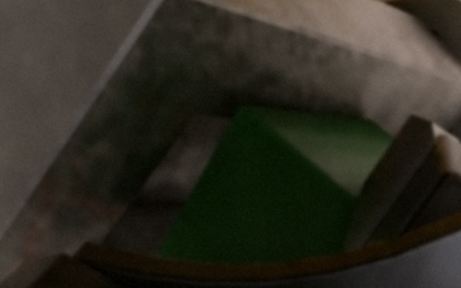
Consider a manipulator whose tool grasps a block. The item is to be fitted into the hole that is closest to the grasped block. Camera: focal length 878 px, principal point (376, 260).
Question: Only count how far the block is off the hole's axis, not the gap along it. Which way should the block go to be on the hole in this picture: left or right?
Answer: left

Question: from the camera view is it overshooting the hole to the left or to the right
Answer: to the right

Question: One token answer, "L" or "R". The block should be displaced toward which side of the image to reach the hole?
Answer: L

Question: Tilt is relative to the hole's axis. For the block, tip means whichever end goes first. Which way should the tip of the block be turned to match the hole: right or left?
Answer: Right

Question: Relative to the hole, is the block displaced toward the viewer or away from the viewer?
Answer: Toward the viewer

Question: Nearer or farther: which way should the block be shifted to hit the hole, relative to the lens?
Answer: Farther
